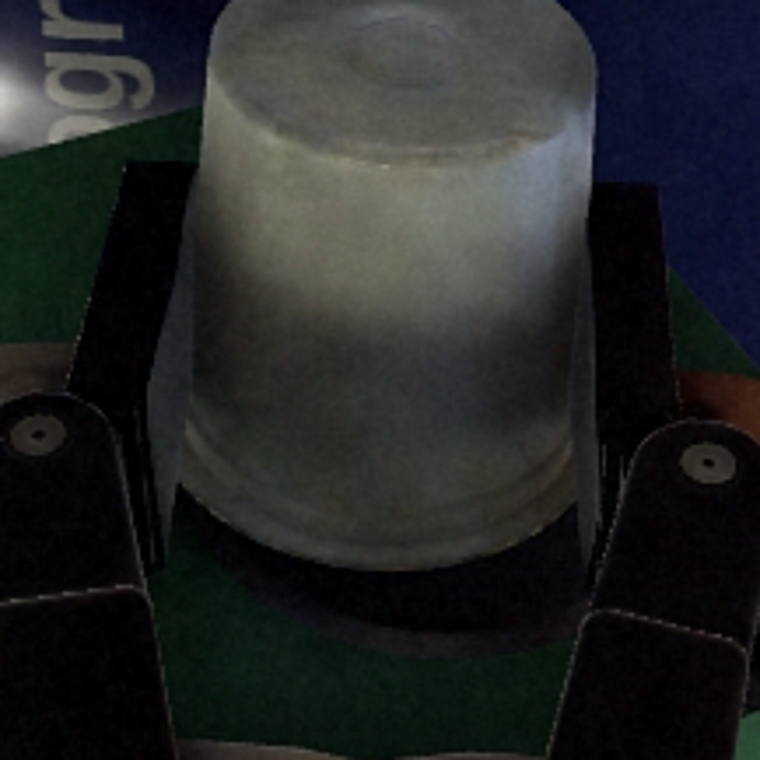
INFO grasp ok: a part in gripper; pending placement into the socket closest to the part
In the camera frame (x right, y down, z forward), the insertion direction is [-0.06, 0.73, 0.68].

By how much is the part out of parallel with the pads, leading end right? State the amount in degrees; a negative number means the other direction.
-1
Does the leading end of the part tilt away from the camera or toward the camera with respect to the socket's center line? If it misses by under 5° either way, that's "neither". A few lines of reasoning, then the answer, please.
If it were straight, the part would be seen about 43° from end-on
It's seen about 46° from end-on
Its back end leans 46 - 43 = 3° away from the camera, so its leading end points toward the camera
Answer: neither
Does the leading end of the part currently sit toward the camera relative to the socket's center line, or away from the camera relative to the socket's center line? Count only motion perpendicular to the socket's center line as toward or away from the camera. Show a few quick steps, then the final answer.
Leading end at [379, 393], socket at [435, 436]
Gap along the axis ≈ 1.8 mm
Pushed straight in, it lands at [378, 404]
Its miss has a component of 26.9 px away from the camera
Scale that way ≈ 6.77 px/mm
Offset = 26.9 / 6.77 = 4.0 mm
Answer: away
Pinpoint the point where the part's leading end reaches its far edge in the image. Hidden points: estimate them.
[394, 247]
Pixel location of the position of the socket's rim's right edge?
[672, 456]
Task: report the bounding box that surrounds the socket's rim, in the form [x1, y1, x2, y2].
[198, 274, 670, 632]
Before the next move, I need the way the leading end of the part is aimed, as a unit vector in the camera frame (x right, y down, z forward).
[-0.07, 0.76, 0.64]
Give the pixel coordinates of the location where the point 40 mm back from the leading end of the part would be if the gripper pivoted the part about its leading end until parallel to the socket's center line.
[399, 105]
